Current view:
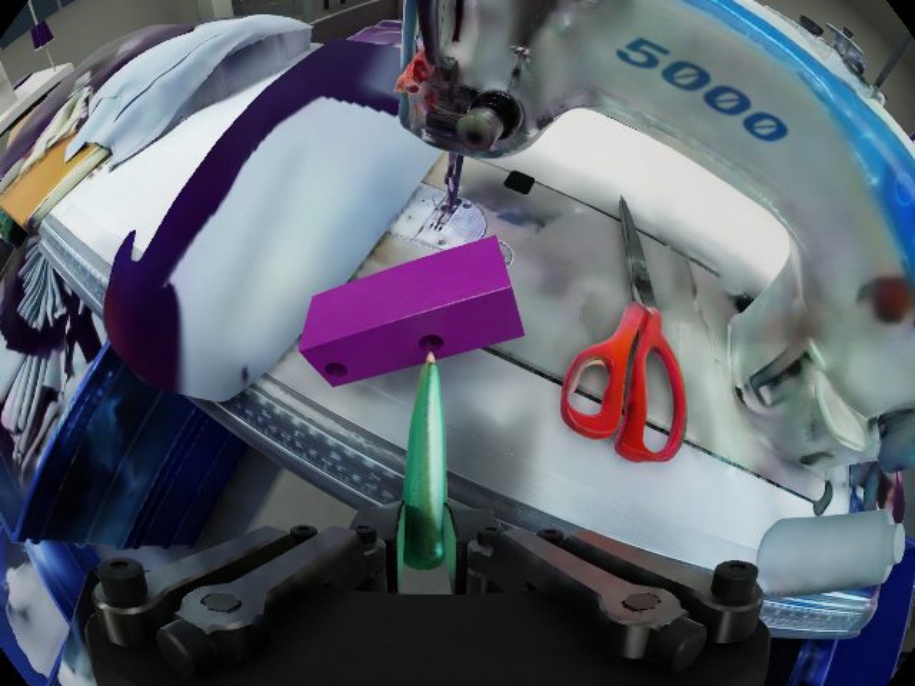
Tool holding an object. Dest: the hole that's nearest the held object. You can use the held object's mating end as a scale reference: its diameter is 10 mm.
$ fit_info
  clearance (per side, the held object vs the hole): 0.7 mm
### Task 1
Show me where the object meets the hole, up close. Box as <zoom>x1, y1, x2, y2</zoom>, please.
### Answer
<zoom>350, 310, 500, 460</zoom>
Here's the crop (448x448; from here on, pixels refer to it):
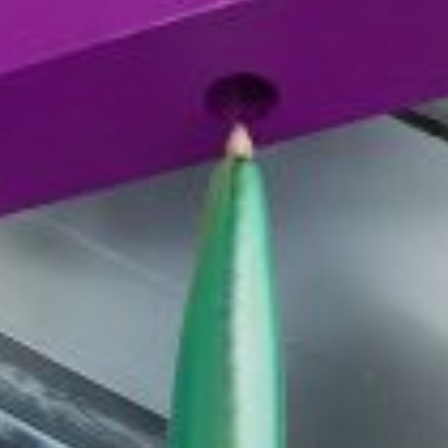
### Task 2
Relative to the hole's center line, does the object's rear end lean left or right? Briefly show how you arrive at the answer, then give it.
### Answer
Leading end at (240, 125)
50 mm back along its center line: (227, 437)
If it were straight, that would be at (257, 419)
The difference has a component of 32.0 px left
At about 7.61 px/mm, that's 32.0 / 7.61 = 4.2 mm
Its rear end leans asin(4.2 / 50) = 5° that way, so its leading end points right
=> left
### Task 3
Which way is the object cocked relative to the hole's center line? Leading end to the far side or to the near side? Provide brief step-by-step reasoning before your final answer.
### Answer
Leading end at (240, 125)
50 mm back along its center line: (227, 437)
If it were straight, that would be at (257, 419)
The difference has a component of 19.7 px to the far side
At about 3.21 px/mm, that's 19.7 / 3.21 = 6.1 mm
Its rear end leans asin(6.1 / 50) = 7° that way, so its leading end points to the near side
=> near side
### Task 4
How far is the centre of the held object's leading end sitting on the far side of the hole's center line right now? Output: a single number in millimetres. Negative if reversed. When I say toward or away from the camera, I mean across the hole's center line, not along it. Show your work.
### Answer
Leading end at (240, 125), hole at (241, 99)
Gap along the axis ≈ 2.1 mm
Pushed straight in, it lands at (239, 115)
Its miss has a component of 15.7 px to the far side
Scale that way ≈ 4.28 px/mm
Offset = 15.7 / 4.28 = 3.7 mm
=> +3.7
